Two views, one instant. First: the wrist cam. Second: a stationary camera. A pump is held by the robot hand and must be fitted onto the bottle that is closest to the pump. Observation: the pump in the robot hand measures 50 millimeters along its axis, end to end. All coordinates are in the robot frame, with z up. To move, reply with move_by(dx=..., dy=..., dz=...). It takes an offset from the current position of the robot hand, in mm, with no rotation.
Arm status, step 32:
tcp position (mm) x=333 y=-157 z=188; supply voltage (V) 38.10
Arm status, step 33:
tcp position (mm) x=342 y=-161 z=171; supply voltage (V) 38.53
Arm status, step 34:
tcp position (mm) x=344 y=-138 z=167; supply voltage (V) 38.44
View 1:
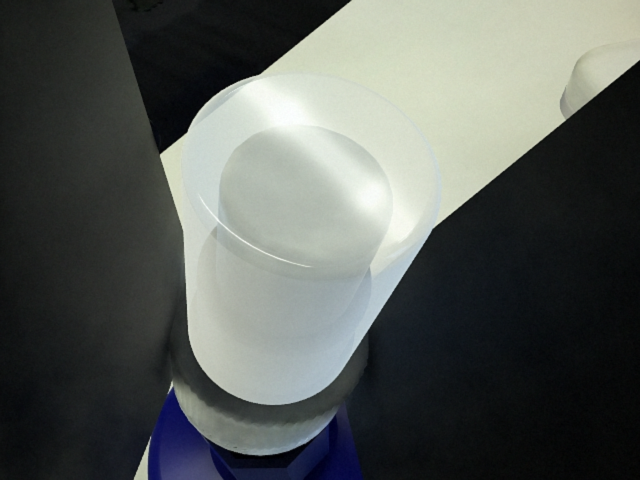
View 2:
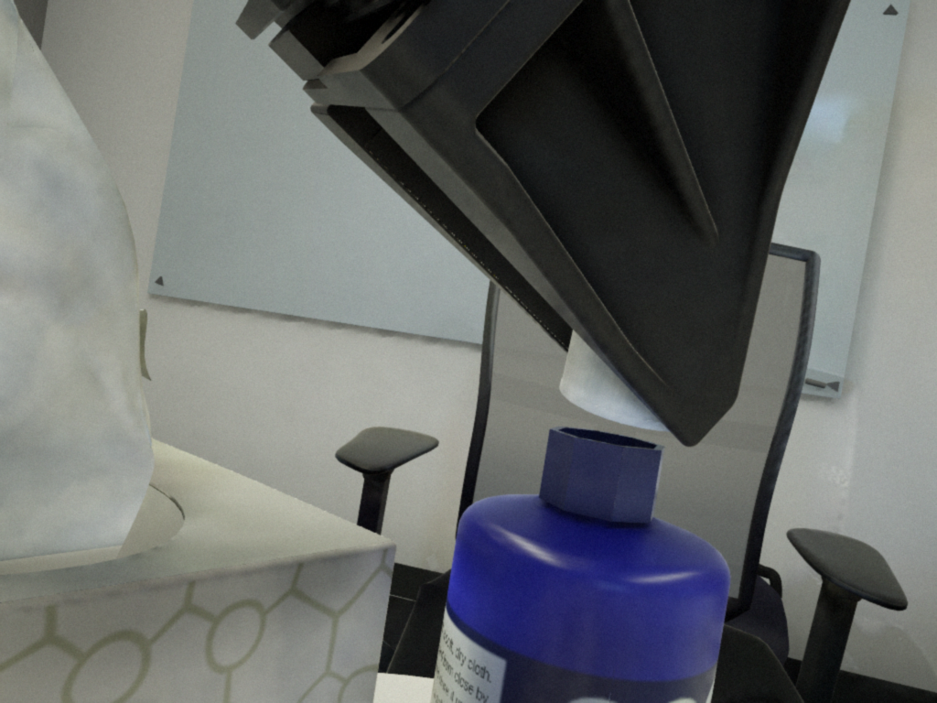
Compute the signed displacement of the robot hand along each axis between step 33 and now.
x=2 y=23 z=-4
